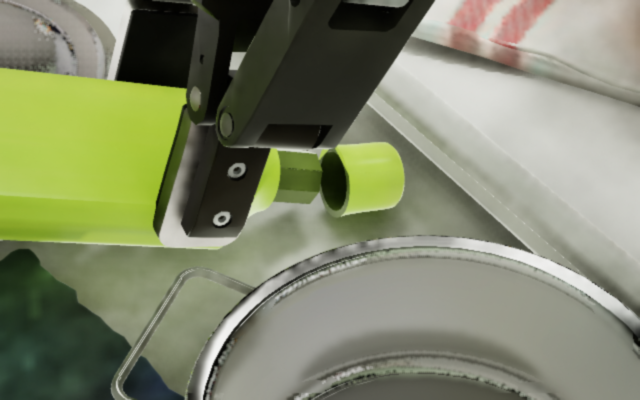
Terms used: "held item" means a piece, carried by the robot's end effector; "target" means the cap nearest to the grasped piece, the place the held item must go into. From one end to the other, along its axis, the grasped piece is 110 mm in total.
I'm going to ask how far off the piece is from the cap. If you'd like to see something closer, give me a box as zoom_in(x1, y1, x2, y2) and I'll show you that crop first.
zoom_in(240, 110, 390, 260)
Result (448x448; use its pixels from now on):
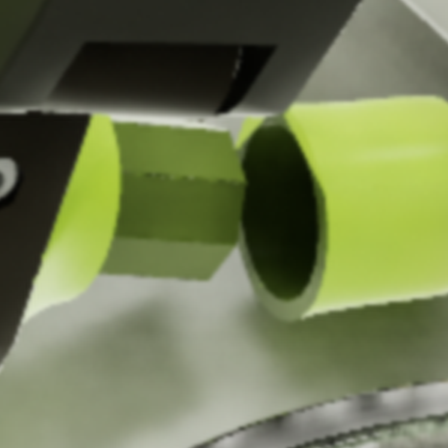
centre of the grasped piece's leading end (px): (203, 201)
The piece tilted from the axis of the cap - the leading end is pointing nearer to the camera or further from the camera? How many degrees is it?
further, 7°
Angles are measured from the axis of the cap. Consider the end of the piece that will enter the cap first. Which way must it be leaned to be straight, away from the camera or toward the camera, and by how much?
Toward the camera, 7°
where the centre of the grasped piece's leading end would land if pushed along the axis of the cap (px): (246, 196)
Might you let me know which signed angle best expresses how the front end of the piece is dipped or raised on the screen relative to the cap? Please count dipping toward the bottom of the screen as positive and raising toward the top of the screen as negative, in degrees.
+9°
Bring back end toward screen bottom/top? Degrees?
Toward screen bottom, 9°
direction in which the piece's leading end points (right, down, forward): [0.86, 0.06, 0.51]
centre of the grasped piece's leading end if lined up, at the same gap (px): (235, 216)
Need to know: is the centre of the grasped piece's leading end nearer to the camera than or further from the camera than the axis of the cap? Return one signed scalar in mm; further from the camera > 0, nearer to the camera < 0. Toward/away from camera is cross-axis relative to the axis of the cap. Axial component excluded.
6.3
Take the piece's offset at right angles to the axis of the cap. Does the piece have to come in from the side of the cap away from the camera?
Yes
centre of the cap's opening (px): (278, 211)
